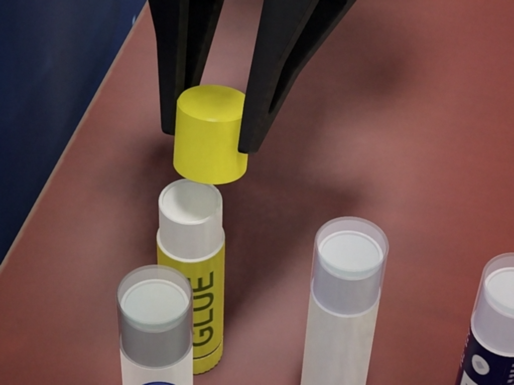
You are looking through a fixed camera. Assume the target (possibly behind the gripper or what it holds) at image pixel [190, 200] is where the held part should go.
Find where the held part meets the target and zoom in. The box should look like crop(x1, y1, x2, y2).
crop(120, 90, 330, 300)
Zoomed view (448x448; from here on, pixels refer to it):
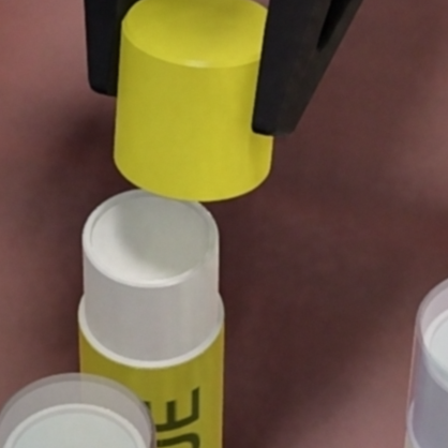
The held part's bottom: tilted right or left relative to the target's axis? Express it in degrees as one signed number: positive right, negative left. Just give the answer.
-3.5
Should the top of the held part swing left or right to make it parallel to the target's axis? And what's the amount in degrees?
3.5 degrees left
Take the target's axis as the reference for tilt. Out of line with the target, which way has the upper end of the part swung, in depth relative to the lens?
Away from the lens
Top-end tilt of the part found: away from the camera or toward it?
The top end is tilted 14.0° away from the camera.
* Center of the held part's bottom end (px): x=192, y=160
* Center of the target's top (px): x=150, y=235
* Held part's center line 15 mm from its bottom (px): x=198, y=78
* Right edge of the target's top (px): x=219, y=235
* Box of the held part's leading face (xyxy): [114, 120, 269, 201]
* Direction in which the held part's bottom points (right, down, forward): [-0.09, 0.84, 0.53]
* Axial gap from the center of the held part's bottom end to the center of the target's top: 17.5 mm
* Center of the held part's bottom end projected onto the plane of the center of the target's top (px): x=191, y=234
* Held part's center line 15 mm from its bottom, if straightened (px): x=192, y=92
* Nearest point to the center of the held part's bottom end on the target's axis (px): x=150, y=160
